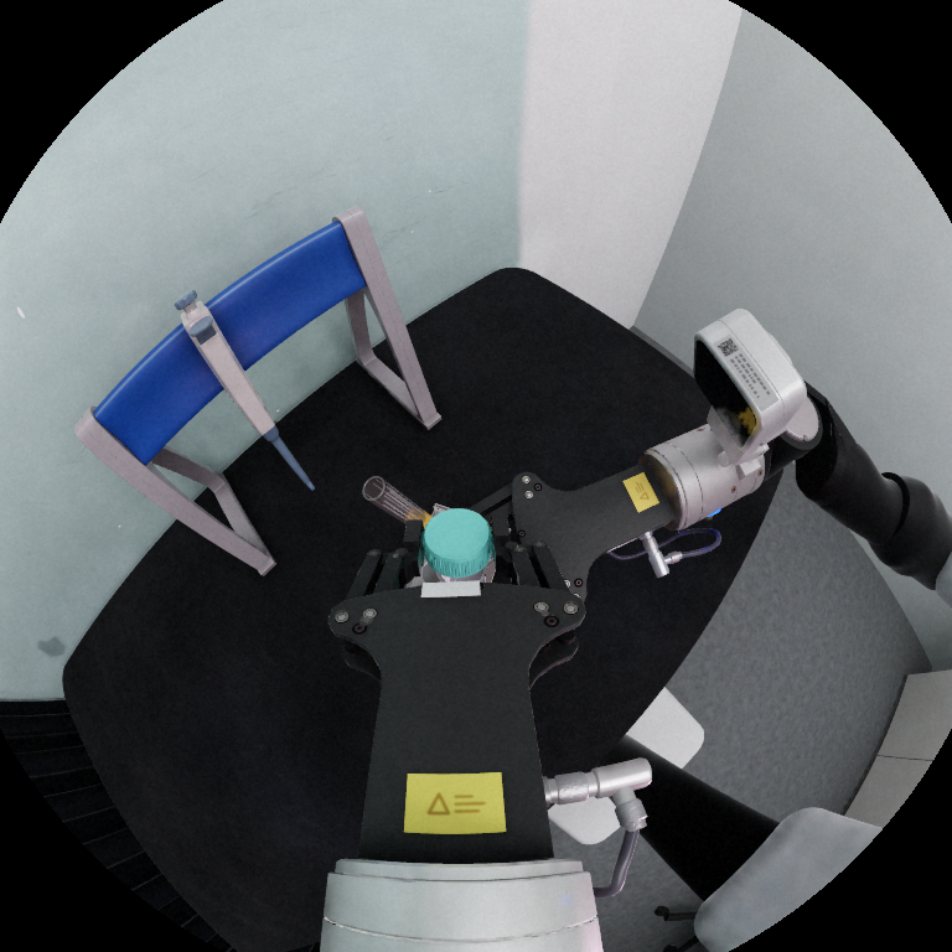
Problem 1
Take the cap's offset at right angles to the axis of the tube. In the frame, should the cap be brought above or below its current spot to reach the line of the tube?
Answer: Below
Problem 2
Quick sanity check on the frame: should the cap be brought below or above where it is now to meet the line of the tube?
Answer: Below
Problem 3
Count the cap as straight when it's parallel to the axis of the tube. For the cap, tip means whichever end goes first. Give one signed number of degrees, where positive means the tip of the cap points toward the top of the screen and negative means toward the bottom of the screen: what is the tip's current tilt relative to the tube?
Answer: -24
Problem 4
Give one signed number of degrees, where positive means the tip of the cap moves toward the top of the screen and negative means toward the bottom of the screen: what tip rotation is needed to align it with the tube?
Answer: 24
